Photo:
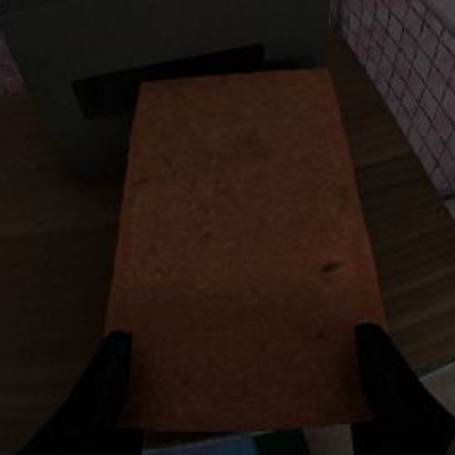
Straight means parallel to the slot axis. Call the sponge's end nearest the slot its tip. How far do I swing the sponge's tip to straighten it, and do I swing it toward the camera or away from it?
2°, toward the camera
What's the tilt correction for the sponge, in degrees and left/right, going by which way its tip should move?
11° left
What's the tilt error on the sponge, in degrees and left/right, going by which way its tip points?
11° right
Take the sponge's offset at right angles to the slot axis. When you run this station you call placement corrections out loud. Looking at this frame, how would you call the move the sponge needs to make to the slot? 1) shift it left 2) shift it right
1
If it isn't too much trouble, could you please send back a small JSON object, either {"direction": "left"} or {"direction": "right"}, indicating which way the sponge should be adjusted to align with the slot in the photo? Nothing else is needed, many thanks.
{"direction": "left"}
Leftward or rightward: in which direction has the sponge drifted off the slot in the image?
Rightward
